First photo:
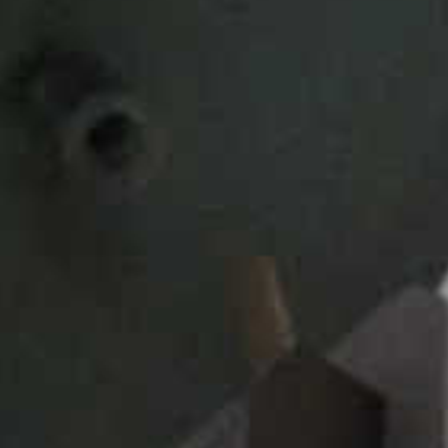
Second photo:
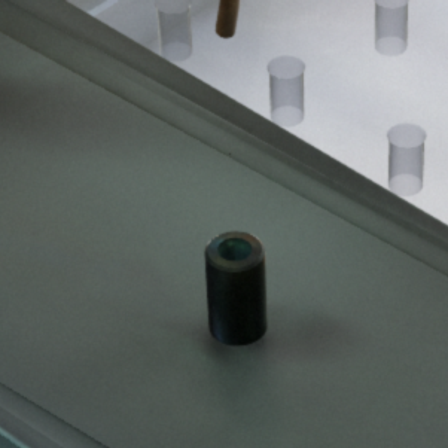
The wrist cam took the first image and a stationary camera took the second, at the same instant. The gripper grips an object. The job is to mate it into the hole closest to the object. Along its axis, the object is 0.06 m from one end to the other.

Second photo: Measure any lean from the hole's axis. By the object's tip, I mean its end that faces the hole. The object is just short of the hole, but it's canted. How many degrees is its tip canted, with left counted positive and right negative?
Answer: +8°

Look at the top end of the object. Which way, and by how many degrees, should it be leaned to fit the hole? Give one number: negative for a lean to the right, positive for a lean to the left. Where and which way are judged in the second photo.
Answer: +8°

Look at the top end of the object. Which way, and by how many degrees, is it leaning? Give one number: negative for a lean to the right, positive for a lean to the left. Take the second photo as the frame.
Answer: -8°

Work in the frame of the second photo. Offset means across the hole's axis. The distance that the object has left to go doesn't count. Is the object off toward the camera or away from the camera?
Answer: away from the camera

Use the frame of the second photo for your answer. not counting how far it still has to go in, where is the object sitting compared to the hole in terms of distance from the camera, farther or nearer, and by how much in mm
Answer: farther, 1.7 mm

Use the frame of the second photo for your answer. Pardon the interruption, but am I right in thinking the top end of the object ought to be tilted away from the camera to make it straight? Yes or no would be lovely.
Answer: Yes

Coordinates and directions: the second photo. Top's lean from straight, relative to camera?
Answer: 10° toward the camera.
